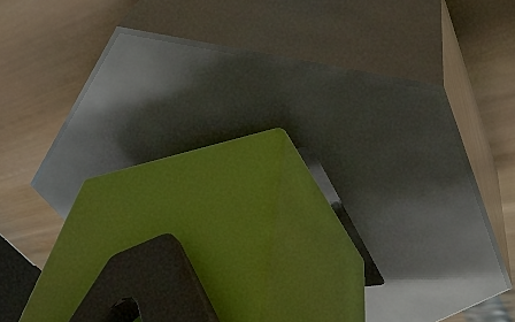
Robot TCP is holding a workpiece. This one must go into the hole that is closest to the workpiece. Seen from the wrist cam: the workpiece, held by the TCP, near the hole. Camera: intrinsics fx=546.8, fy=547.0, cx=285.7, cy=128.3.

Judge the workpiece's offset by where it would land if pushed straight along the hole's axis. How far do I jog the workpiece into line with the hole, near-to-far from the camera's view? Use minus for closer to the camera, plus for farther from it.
+12.3 mm
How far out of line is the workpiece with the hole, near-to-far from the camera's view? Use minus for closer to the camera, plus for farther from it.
-12.3 mm
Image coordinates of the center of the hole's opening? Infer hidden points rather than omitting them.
[260, 235]
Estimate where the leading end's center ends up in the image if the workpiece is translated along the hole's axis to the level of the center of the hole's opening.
[238, 200]
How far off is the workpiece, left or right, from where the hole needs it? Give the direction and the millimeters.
9.1 mm left
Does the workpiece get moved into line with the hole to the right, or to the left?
right
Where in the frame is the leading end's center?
[231, 220]
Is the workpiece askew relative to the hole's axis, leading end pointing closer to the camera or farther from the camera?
Closer
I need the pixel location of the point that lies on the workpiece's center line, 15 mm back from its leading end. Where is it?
[221, 269]
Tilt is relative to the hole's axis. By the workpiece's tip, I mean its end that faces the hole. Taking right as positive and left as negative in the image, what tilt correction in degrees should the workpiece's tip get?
7°
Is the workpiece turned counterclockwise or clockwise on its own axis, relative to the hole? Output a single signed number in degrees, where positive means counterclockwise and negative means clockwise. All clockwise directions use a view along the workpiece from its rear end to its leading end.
-1
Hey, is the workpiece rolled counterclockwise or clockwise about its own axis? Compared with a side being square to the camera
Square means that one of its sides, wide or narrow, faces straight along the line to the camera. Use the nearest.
Counterclockwise
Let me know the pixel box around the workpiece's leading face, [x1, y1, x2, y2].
[82, 122, 365, 288]
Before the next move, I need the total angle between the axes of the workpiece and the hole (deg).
7
